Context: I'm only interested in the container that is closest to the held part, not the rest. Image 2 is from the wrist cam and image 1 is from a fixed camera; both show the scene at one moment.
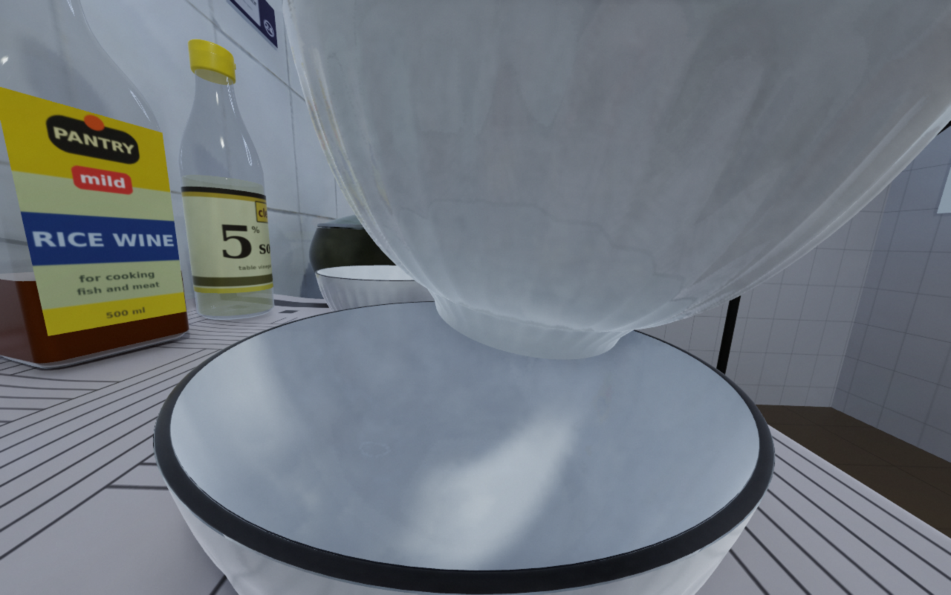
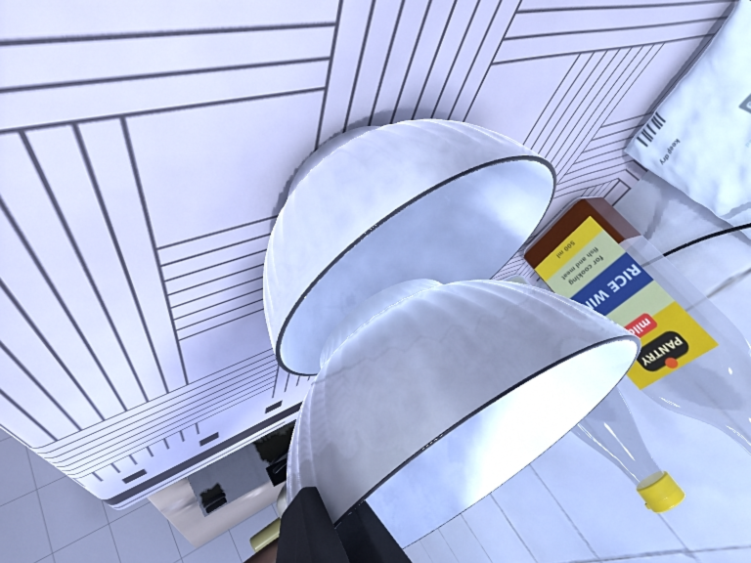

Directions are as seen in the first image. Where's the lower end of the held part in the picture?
x=524, y=309
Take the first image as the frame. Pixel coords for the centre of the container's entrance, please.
x=470, y=343
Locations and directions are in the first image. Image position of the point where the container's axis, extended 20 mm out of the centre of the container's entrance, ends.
x=473, y=268
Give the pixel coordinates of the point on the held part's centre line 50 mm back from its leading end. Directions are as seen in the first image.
x=561, y=126
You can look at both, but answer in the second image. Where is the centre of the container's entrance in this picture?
x=423, y=284
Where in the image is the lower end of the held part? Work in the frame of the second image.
x=387, y=333
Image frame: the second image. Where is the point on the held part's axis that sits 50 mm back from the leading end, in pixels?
x=470, y=454
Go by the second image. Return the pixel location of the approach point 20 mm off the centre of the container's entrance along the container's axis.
x=455, y=328
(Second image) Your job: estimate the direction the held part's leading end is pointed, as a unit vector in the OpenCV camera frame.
[-0.49, -0.67, 0.56]
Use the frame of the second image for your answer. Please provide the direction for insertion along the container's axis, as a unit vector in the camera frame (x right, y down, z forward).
[-0.52, -0.76, 0.38]
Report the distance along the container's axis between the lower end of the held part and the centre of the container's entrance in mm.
7 mm
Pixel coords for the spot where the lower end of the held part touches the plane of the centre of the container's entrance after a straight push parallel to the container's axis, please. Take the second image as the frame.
x=378, y=319
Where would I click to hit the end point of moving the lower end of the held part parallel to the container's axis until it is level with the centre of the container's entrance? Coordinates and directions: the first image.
x=522, y=330
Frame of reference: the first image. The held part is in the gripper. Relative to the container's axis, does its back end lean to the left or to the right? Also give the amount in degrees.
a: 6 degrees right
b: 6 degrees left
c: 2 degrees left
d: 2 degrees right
a
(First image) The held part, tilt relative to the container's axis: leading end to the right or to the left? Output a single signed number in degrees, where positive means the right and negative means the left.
-6
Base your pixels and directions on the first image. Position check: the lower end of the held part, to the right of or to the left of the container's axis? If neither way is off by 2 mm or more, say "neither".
Right
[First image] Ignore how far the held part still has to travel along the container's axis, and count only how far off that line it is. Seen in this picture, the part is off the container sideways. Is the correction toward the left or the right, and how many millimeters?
Toward the left, 15 mm
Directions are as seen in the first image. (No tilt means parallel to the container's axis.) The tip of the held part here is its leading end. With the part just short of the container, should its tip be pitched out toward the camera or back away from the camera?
Out toward the camera
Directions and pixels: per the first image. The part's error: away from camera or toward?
Away from the camera.
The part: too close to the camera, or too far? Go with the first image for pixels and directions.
Too far
